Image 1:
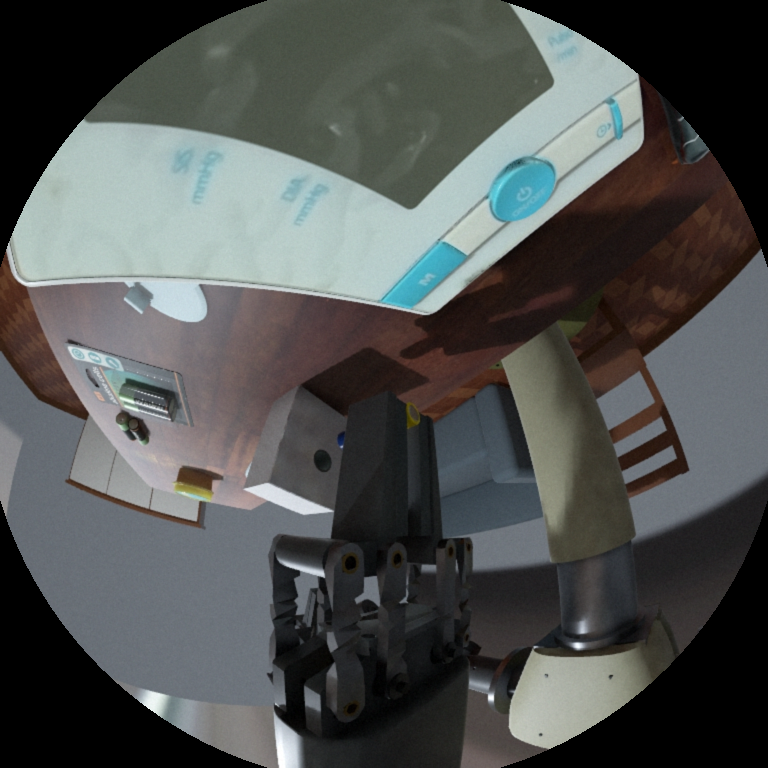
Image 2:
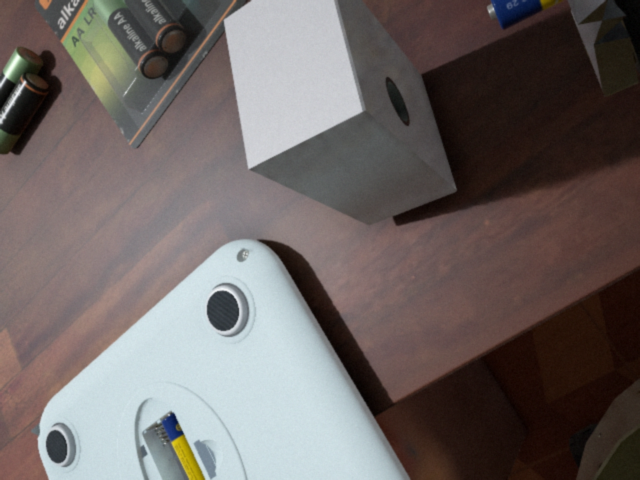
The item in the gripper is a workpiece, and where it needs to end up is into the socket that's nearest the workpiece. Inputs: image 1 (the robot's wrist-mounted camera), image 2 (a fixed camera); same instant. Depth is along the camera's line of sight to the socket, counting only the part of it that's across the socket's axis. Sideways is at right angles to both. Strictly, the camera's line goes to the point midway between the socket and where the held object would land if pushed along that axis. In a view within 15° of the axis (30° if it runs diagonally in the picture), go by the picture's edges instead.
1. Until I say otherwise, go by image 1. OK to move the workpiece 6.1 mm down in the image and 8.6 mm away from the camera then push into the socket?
Yes. It's already straight, so go ahead.
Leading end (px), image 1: x=342, y=442
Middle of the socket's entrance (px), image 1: x=322, y=460
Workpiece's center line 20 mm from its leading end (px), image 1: x=371, y=430
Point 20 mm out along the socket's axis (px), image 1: x=345, y=453
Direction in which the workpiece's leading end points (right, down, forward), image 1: [-0.78, 0.40, 0.49]
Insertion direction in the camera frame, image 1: [-0.77, 0.39, 0.50]
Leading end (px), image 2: x=489, y=13
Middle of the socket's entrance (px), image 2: x=397, y=101
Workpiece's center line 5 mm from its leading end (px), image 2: x=509, y=3
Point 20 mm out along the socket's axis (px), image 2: x=469, y=66
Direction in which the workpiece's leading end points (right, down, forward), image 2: [-0.84, 0.32, 0.43]
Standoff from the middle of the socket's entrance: 28.4 mm
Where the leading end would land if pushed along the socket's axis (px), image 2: x=387, y=68
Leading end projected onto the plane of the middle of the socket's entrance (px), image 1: x=309, y=454
